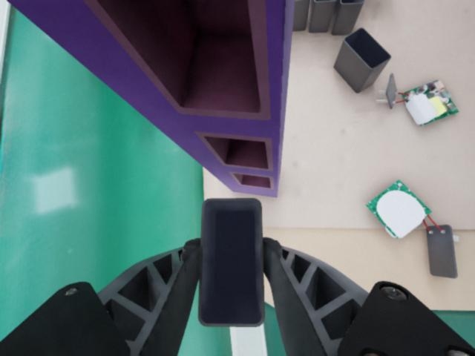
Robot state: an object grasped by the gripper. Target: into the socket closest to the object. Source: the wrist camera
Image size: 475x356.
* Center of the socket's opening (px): x=241, y=155
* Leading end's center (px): x=233, y=204
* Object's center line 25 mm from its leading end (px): x=233, y=249
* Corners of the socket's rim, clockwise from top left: x=203, y=136, x=265, y=141, x=268, y=169, x=225, y=164
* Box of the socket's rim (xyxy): [203, 136, 268, 169]
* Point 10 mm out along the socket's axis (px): x=238, y=171
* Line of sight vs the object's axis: 83°
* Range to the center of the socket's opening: 13.7 cm
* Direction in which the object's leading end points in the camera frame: [0.00, -0.97, 0.24]
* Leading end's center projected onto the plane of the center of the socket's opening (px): x=241, y=156
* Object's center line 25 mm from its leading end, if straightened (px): x=226, y=248

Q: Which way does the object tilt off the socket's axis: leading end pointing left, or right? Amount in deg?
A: 9° left

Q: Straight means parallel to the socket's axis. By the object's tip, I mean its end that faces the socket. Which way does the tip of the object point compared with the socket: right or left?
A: Left

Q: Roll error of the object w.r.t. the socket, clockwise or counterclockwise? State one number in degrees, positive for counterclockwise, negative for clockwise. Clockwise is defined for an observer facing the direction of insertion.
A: -8

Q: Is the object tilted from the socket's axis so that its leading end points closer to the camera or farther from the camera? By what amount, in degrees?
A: 3° farther
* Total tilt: 10°
